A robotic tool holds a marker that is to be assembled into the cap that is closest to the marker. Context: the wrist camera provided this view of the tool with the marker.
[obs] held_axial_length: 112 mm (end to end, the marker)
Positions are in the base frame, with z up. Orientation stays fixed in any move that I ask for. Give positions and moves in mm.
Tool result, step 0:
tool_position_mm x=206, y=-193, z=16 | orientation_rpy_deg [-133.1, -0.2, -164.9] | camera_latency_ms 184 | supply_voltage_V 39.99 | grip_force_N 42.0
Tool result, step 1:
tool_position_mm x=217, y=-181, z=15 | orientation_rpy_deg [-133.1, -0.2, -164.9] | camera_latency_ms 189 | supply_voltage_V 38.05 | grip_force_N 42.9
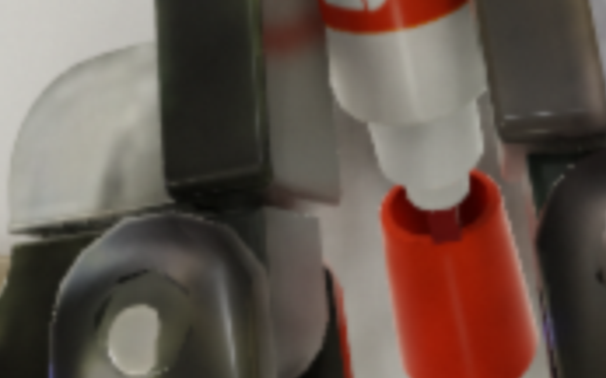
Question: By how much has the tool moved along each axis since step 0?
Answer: x=11, y=12, z=-1
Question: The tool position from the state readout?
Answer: x=217, y=-181, z=15
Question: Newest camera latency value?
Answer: 189 ms
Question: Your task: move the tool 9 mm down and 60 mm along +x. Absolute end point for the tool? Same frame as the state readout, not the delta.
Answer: x=277, y=-181, z=6
